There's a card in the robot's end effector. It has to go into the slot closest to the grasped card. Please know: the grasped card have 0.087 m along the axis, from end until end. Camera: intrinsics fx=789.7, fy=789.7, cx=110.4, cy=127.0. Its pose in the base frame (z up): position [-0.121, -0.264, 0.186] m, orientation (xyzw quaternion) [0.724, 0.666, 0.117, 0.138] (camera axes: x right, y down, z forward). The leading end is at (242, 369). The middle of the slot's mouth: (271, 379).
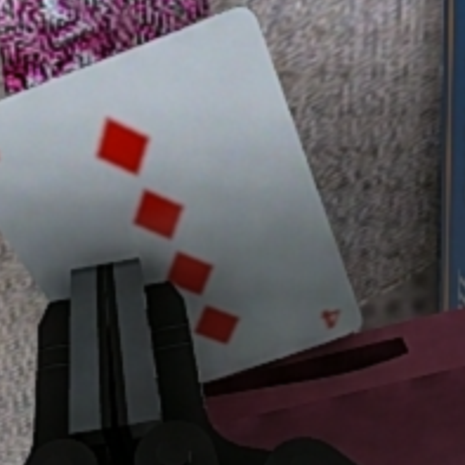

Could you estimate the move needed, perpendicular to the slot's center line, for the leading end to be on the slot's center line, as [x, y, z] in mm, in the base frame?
[-1.0, 5.7, 0.3]

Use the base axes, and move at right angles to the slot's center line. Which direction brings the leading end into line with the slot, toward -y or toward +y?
+y

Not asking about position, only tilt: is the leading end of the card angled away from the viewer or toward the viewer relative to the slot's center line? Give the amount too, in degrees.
0 deg

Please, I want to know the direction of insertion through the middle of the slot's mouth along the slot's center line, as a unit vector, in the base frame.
[0.95, 0.18, -0.27]

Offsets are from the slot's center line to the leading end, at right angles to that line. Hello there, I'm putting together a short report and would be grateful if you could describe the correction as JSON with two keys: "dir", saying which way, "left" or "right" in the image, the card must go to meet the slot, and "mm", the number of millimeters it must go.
{"dir": "right", "mm": 5.8}

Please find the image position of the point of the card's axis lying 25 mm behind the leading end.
(206, 300)

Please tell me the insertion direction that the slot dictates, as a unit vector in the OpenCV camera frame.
[0.27, 0.77, 0.58]

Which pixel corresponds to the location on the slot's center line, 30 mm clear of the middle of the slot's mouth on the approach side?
(250, 292)

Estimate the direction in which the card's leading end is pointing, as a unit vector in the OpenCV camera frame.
[0.39, 0.73, 0.56]

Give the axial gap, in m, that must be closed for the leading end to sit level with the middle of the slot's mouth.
0.0053 m

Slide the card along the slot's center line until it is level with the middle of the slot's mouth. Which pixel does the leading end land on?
(246, 383)

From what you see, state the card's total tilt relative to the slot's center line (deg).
8 deg
